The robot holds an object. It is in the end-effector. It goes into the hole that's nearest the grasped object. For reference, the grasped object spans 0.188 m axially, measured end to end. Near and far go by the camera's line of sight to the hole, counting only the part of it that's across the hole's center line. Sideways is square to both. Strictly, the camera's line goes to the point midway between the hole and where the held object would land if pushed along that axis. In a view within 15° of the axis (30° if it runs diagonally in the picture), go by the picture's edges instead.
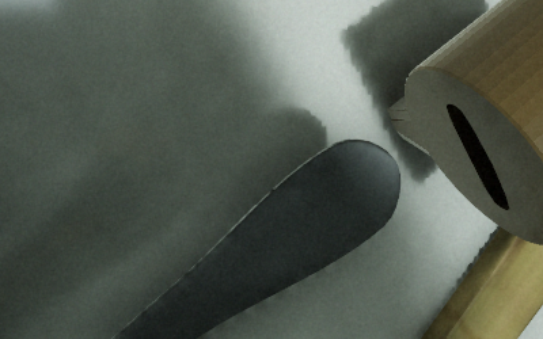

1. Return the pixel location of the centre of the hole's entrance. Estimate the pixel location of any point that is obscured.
(479, 158)

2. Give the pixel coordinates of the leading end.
(394, 161)

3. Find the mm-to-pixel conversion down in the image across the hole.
5.1

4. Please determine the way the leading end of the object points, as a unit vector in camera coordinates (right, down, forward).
[0.81, -0.55, 0.22]

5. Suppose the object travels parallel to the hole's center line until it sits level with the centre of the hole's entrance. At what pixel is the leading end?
(443, 120)

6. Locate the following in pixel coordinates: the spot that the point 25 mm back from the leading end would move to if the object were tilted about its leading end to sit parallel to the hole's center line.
(297, 242)

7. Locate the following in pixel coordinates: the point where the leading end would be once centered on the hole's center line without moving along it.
(431, 201)

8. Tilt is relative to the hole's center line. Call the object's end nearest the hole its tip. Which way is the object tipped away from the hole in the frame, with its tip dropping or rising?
dropping

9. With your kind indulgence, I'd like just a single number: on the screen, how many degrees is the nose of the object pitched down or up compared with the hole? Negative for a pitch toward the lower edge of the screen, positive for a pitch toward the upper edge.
-4°

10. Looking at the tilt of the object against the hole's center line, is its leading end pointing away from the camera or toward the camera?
Toward

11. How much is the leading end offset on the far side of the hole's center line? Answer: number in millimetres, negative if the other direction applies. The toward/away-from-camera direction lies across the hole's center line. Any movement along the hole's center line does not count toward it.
1.1

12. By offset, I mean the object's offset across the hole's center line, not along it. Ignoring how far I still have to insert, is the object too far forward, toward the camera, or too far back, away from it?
It's too far back.
